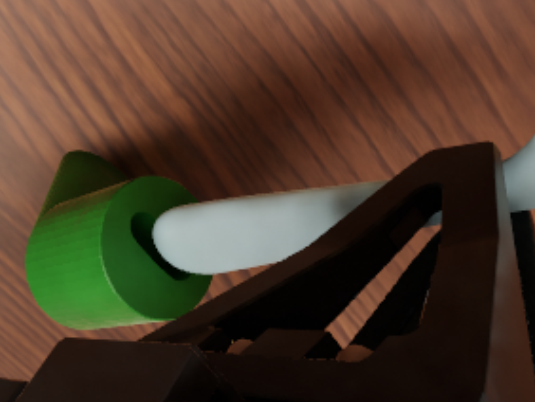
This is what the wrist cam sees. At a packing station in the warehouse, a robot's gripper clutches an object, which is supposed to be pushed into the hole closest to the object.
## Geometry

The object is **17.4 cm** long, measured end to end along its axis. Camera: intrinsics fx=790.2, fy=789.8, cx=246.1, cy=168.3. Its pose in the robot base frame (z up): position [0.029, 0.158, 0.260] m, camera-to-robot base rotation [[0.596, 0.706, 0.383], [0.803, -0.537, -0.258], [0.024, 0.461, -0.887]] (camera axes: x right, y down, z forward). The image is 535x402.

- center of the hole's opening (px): (161, 246)
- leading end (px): (161, 246)
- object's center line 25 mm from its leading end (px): (237, 233)
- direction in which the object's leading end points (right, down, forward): [-0.81, 0.18, 0.56]
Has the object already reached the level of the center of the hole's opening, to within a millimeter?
yes
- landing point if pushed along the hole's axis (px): (161, 246)
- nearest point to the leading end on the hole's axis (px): (162, 246)
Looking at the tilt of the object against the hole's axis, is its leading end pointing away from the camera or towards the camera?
towards
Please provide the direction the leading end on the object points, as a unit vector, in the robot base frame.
[-0.14, -0.89, -0.44]
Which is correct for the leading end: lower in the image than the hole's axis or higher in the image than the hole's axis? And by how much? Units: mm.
0.1 mm higher
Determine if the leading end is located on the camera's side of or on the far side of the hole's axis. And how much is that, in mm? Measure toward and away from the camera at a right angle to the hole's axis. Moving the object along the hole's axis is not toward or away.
0.3 mm to the camera's side
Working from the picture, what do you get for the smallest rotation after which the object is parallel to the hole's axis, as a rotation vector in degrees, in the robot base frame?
[6, -4, 7]
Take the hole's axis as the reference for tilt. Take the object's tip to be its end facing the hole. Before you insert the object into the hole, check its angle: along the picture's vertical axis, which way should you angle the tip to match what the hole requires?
Down
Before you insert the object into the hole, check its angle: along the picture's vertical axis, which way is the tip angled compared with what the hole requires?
Up
